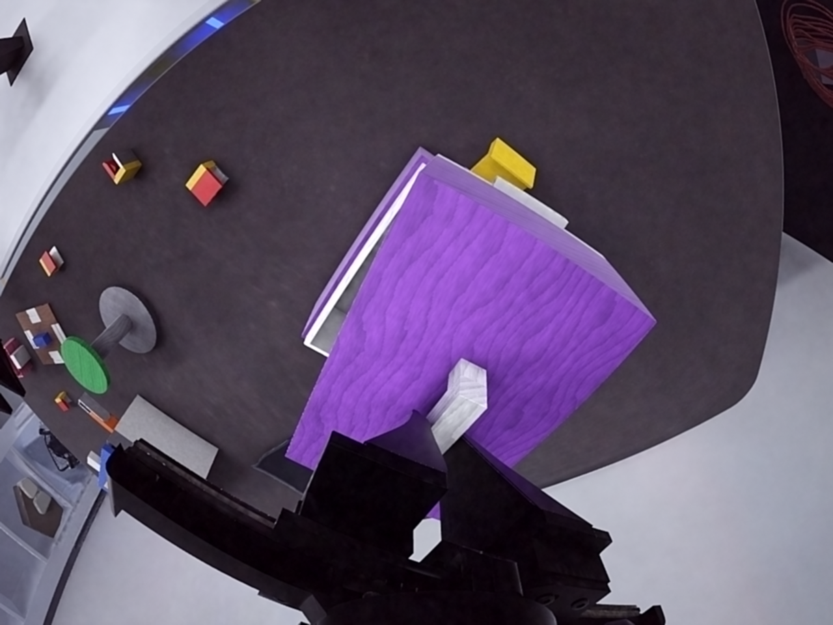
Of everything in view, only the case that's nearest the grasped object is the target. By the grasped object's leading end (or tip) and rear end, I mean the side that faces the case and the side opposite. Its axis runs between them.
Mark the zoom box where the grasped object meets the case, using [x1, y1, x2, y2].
[200, 0, 710, 510]
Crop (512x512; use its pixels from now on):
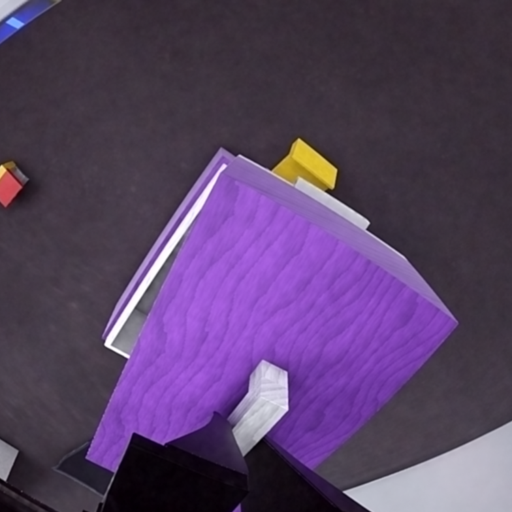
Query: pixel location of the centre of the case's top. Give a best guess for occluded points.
[213, 302]
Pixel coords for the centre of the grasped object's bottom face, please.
[248, 327]
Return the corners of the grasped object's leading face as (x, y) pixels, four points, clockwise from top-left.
[243, 145], [409, 249], [248, 444], [122, 385]
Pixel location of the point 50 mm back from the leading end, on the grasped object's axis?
[241, 379]
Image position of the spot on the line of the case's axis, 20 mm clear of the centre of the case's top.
[213, 316]
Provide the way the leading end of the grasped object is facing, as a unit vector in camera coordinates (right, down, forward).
[0.14, -0.48, 0.86]
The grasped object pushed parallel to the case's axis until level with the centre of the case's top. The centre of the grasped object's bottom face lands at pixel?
[243, 293]
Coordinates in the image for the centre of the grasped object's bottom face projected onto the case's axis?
[212, 337]
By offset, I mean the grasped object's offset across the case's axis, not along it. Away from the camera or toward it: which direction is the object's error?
Toward the camera.
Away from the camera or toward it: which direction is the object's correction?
Away from the camera.
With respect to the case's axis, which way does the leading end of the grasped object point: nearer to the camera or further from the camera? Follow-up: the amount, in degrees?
further, 3°
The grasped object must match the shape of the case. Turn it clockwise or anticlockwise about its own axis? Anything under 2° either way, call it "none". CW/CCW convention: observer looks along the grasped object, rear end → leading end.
clockwise
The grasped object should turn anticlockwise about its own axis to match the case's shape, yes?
no
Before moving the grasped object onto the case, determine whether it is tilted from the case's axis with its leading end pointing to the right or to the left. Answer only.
right
